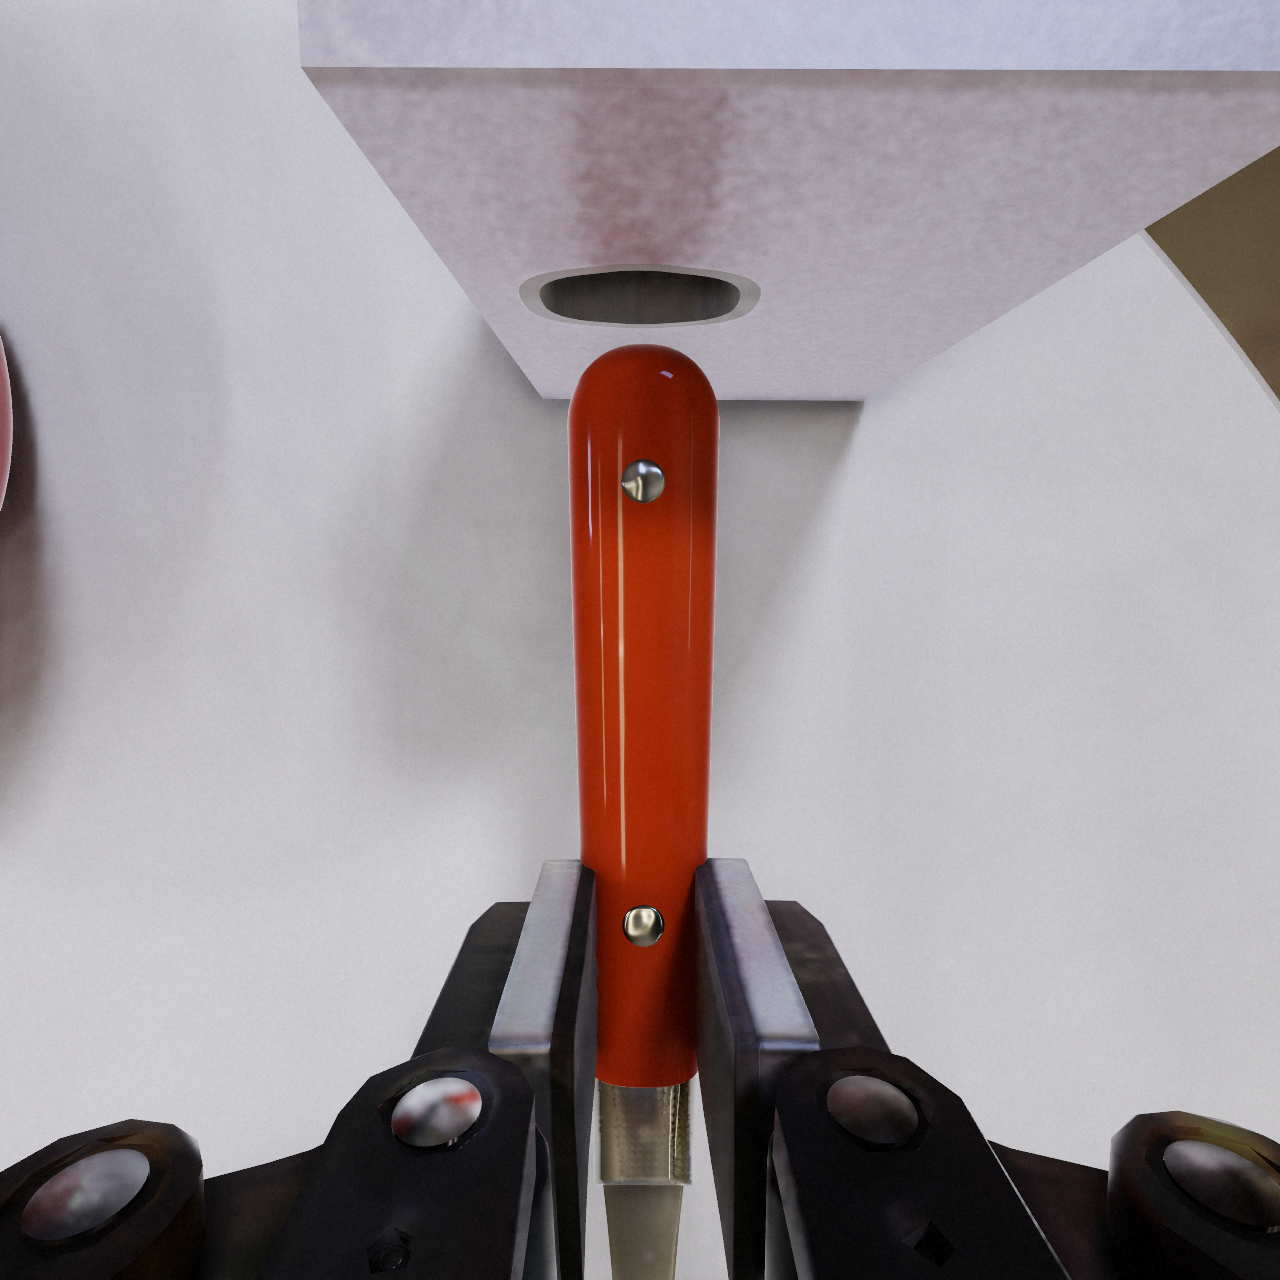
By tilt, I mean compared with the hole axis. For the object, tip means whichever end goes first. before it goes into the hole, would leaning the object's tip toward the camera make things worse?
no
